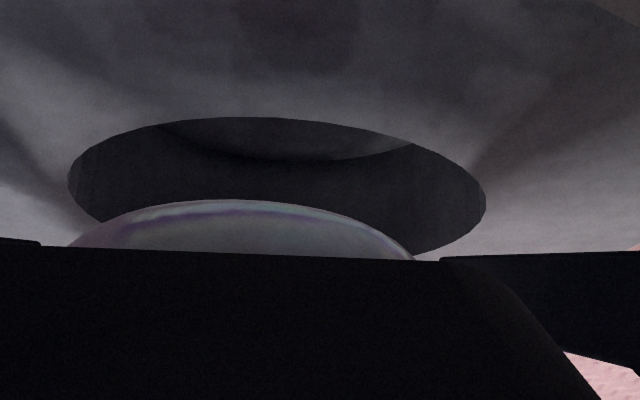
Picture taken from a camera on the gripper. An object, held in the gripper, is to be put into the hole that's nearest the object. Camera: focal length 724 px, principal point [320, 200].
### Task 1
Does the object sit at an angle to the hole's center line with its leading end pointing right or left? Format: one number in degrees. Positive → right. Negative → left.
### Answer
-2

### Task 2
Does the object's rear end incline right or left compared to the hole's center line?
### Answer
right

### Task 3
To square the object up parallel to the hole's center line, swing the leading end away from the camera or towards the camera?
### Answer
towards

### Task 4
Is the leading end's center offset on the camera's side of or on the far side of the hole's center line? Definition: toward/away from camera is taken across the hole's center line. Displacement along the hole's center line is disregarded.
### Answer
far side

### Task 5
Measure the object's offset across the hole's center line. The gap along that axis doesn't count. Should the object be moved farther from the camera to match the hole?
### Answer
No
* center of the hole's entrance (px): [278, 211]
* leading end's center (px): [245, 253]
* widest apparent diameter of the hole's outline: 418 px
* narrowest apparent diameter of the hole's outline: 147 px
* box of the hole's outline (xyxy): [67, 117, 485, 266]
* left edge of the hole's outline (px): [71, 197]
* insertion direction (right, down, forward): [0.04, -0.93, 0.36]
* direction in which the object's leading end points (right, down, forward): [0.00, -0.92, 0.38]
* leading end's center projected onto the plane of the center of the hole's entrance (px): [248, 218]
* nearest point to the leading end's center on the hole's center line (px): [276, 246]
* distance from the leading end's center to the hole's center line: 7 mm
